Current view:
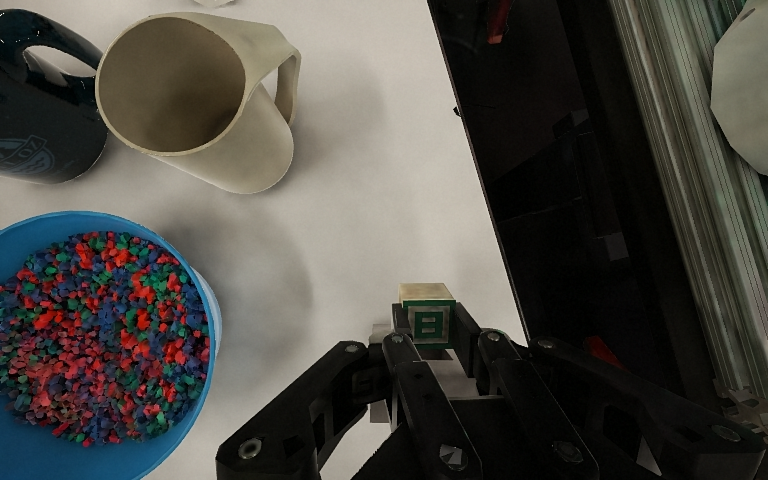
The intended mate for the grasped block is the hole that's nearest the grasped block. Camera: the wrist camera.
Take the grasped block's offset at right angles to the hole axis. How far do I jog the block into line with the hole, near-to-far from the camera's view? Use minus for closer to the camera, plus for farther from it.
+6.9 mm
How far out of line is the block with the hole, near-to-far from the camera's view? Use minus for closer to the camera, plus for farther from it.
-6.9 mm
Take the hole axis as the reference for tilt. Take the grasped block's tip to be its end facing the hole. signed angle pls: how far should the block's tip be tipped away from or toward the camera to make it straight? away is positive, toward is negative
-15°
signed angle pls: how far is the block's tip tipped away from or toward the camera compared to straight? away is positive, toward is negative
+15°
